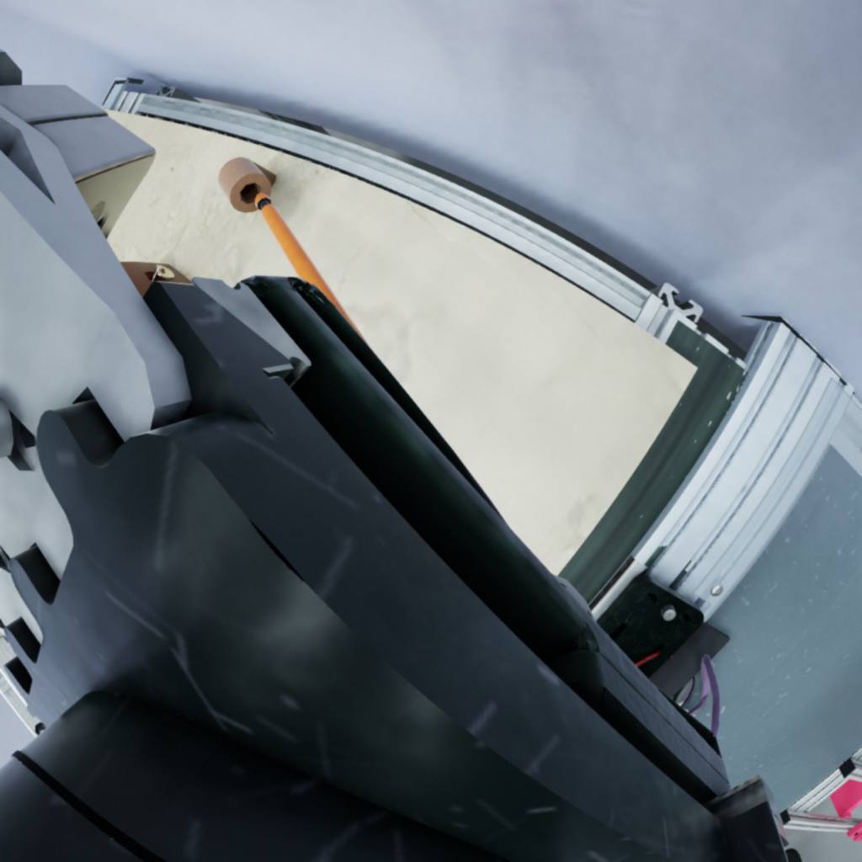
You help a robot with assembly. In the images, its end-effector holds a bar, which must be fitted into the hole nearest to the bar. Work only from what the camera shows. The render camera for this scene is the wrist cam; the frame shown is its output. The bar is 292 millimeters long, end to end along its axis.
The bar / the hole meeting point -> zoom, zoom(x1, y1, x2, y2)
zoom(190, 130, 290, 230)
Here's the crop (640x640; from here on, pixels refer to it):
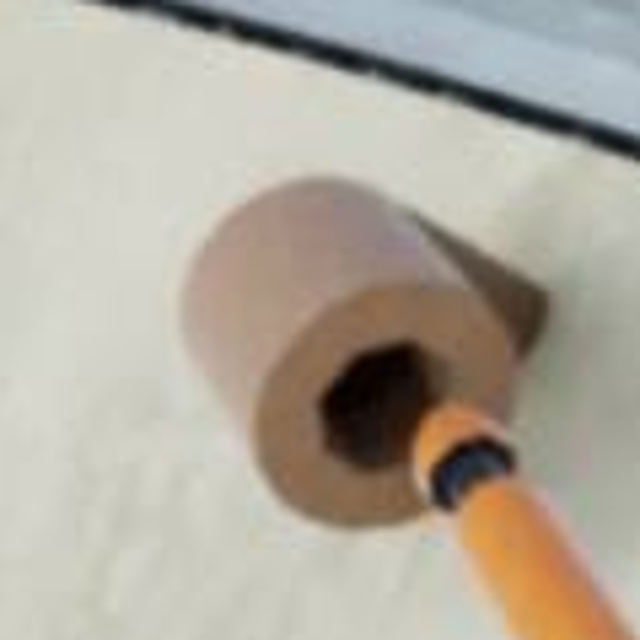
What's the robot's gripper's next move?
Tilt the bar's rear end 3° right, pivoting on its leading end. Move the bar 2.5 mm left and 2.7 mm toward the bottom of the picture. Then guide it straight in.
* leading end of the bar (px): (438, 422)
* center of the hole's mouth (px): (388, 408)
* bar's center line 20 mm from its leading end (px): (488, 501)
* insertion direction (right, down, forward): [-0.56, -0.74, 0.38]
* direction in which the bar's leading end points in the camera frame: [-0.52, -0.76, 0.40]
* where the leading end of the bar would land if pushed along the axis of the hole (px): (403, 377)
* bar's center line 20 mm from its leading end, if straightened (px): (496, 497)
